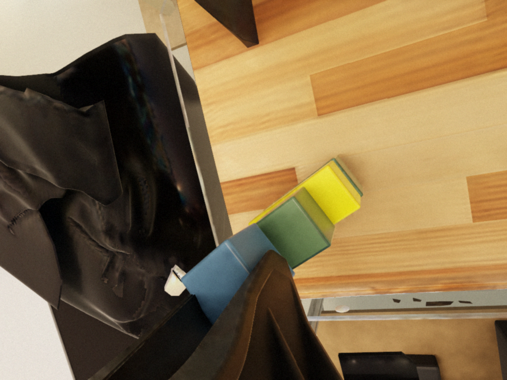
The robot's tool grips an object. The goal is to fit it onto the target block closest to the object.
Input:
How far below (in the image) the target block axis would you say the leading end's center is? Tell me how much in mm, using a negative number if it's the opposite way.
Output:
10.7

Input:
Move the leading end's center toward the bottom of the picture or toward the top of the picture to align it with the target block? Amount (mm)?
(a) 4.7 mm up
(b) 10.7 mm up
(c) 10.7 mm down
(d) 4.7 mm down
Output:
b

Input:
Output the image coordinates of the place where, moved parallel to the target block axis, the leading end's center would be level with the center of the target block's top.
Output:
(261, 254)

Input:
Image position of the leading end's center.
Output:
(253, 264)

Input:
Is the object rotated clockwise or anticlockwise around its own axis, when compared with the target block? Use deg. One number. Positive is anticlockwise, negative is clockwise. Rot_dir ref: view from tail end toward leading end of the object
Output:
4

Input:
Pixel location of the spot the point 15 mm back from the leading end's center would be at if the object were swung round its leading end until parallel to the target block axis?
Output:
(241, 279)

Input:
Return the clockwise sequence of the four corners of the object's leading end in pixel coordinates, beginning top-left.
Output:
(214, 256), (255, 221), (296, 273), (251, 305)

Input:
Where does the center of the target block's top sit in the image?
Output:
(288, 237)

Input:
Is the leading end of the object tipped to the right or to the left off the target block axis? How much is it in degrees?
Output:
4° right

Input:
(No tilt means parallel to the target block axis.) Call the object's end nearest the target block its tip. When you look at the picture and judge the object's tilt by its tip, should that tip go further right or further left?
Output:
The tip should go further left.

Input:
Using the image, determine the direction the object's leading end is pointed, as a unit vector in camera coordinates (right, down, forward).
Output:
[0.38, -0.13, 0.91]

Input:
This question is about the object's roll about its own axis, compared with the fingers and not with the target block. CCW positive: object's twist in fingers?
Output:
+13°

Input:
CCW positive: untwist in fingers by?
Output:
-13°

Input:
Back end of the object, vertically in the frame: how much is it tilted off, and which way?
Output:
3°, up

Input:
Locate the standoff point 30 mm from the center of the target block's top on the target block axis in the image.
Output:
(271, 263)

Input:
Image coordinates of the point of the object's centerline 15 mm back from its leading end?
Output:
(239, 277)
